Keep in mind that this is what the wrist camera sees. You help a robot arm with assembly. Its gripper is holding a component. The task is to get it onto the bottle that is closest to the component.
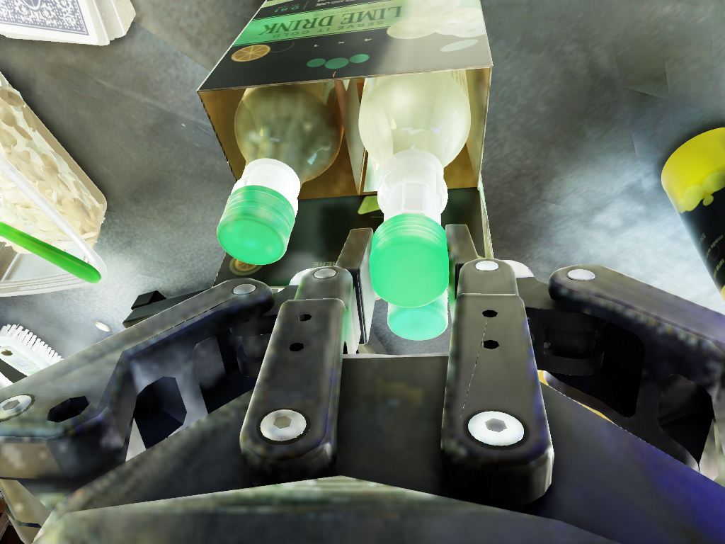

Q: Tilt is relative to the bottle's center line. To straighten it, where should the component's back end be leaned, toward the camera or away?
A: It should be leaned away from the camera.
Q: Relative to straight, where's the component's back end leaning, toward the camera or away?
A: It's leaning toward the camera.
